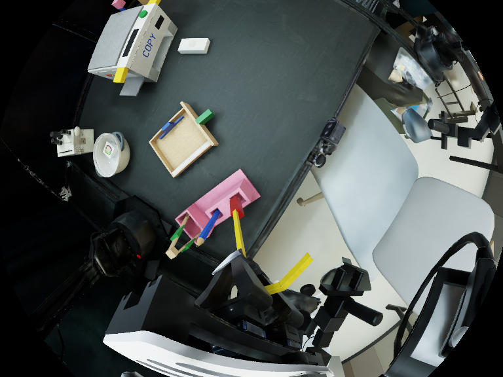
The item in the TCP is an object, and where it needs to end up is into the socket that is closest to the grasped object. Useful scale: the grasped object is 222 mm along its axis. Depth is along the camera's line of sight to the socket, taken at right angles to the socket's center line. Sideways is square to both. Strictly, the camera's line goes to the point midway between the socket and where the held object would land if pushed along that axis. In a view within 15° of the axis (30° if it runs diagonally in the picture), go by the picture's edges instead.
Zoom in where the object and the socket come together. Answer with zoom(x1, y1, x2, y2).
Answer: zoom(180, 140, 280, 240)
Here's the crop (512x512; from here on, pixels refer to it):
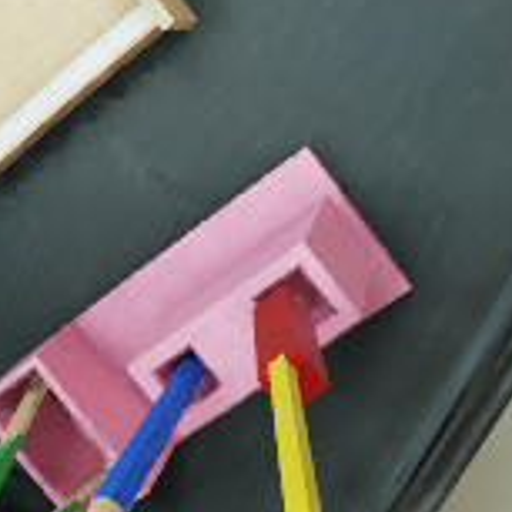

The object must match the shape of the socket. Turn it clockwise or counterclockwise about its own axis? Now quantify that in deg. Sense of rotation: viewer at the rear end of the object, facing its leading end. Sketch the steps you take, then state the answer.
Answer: Across its leading end, its midline runs from (265, 324) to (298, 298)
Matched to the socket, that would run from (264, 324) to (299, 299)
So it's rolled about 1° counterclockwise
So: Clockwise, 1°

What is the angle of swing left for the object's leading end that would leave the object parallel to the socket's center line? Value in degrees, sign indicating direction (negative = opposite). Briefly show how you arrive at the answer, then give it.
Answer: Leading end at (281, 311)
50 mm back along its center line: (291, 369)
If it were straight, that would be at (257, 365)
The difference has a component of 32.7 px right
At about 3.39 px/mm, that's 32.7 / 3.39 = 9.6 mm
Its rear end leans asin(9.6 / 50) = 11° that way, so its leading end points left
So: -11

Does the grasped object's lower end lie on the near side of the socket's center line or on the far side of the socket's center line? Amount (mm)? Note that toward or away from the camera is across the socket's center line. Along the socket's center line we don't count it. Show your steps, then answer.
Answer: Leading end at (281, 311), socket at (294, 306)
Gap along the axis ≈ 4.6 mm
Pushed straight in, it lands at (283, 307)
Its miss has a component of 5.0 px to the far side
Scale that way ≈ 2.68 px/mm
Offset = 5.0 / 2.68 = 1.9 mm
So: Far side, 1.9 mm
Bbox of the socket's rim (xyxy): [250, 264, 337, 347]
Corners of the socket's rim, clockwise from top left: (250, 299), (300, 264), (337, 314), (288, 347)
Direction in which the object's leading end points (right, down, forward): [-0.14, -0.28, 0.95]
